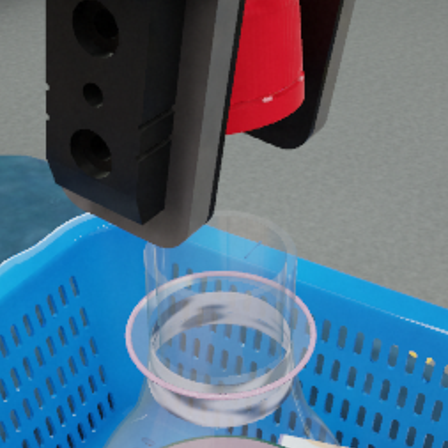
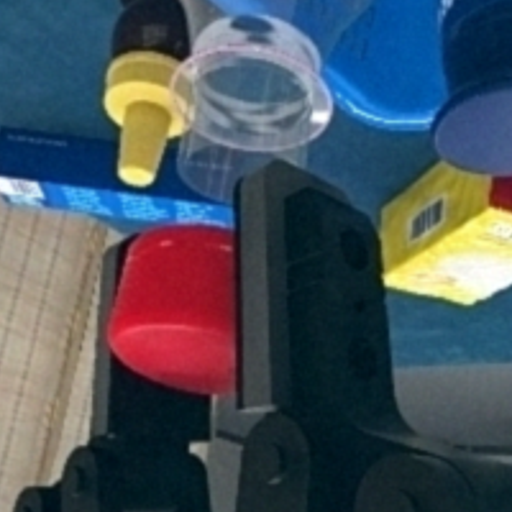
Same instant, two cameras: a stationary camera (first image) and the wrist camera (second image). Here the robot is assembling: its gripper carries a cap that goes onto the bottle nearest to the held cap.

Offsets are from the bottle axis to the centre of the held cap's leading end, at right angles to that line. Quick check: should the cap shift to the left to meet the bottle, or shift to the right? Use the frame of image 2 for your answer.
It should shift to the right.
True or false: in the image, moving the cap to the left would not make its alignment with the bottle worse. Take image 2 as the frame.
False
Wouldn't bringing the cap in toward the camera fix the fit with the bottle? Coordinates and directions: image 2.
No
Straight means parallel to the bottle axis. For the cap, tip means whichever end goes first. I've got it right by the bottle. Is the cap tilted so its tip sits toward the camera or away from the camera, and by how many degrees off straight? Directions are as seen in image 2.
Tip away from the camera, 8°
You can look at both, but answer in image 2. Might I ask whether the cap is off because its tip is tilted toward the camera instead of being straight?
No
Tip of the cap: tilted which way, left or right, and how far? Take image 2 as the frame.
3° to the right
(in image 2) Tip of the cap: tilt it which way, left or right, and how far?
3° to the left
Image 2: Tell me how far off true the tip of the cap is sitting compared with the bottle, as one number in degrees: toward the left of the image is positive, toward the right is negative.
-3°
